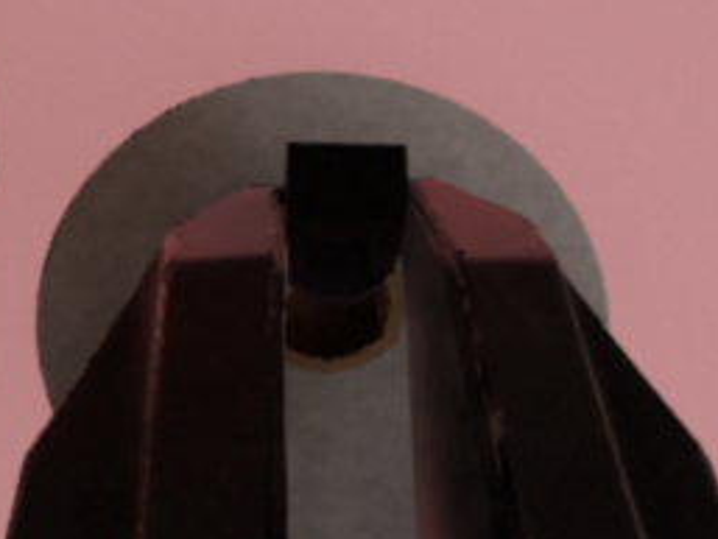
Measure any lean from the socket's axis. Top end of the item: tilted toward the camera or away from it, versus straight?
Toward
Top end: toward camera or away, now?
toward
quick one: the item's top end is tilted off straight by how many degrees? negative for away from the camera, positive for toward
+8.4°
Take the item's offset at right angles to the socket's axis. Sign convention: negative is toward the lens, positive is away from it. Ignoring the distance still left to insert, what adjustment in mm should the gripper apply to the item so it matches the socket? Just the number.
2.2
